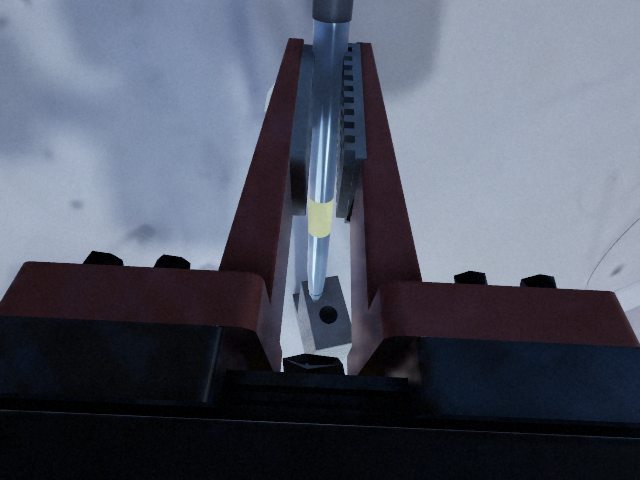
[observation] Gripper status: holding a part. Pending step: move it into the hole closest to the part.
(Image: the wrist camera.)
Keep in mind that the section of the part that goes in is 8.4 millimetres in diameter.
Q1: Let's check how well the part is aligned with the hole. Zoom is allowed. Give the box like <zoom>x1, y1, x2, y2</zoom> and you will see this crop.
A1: <zoom>260, 250, 360, 350</zoom>
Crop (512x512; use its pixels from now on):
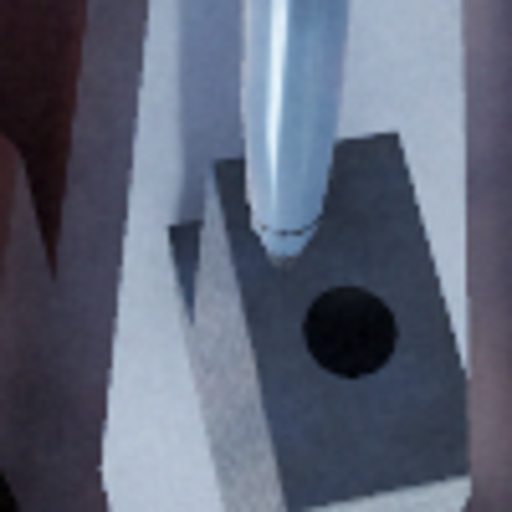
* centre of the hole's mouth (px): x=350, y=331
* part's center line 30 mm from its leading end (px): x=293, y=70
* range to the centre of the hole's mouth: 17.5 cm
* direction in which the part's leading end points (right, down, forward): [-0.04, 0.68, 0.74]
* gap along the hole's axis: 10.7 mm
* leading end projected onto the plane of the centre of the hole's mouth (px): x=274, y=297
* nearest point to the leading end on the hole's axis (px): x=363, y=295
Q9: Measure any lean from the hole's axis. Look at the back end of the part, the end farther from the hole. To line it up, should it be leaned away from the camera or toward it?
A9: Toward it
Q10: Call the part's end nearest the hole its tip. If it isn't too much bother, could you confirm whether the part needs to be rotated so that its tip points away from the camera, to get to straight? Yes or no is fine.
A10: Yes
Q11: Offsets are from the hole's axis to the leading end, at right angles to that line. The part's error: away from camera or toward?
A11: Away from the camera.
